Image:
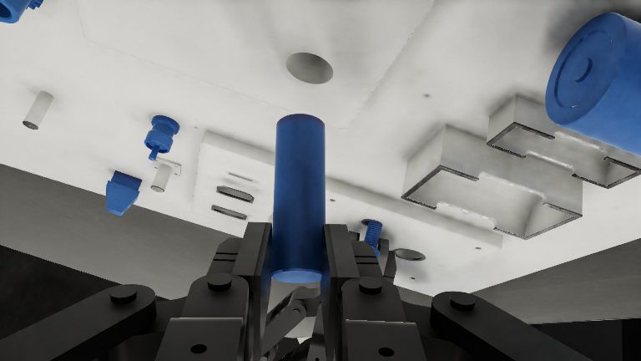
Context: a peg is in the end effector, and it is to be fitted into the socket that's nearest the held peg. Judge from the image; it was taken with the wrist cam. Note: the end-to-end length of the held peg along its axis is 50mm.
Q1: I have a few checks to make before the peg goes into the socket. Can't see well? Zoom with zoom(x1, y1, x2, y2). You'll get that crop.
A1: zoom(130, 0, 430, 300)
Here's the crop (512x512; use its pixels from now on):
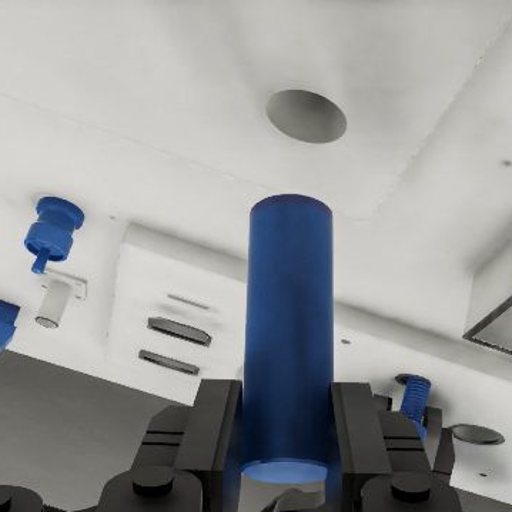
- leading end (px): (291, 213)
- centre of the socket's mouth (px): (306, 118)
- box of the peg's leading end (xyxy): [249, 192, 333, 233]
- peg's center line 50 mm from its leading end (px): (285, 471)
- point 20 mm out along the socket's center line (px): (282, 200)
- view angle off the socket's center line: 54 degrees
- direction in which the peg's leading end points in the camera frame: [0.00, -0.92, 0.40]
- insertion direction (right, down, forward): [0.22, -0.88, 0.42]
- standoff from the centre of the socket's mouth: 22.6 mm
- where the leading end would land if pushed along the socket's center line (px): (318, 120)
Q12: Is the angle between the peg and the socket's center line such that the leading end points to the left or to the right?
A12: left
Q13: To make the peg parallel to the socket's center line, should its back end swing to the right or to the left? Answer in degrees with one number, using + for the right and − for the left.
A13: -13
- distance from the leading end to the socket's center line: 2.5 mm
